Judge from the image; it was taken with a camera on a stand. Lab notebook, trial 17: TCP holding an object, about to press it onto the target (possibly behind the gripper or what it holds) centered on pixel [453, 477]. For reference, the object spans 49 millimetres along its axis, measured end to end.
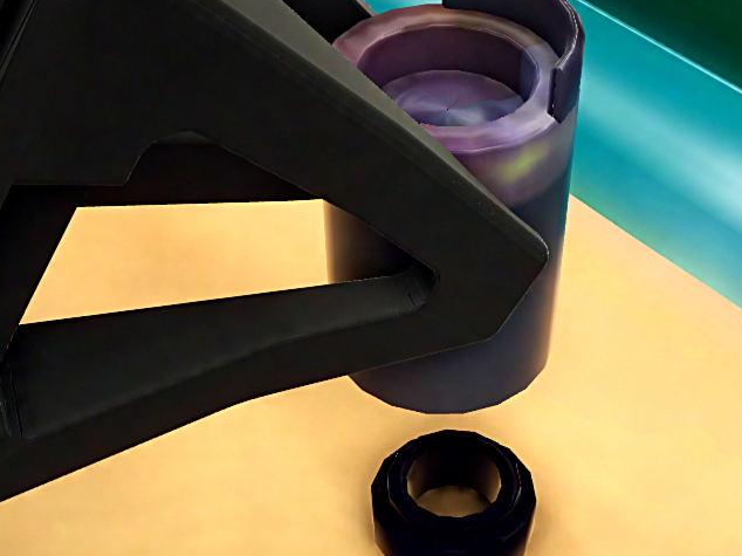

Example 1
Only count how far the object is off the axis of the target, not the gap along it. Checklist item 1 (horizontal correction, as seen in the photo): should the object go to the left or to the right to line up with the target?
Right

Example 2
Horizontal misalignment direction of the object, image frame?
left

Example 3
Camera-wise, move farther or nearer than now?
Nearer

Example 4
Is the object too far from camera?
Yes

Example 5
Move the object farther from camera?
No
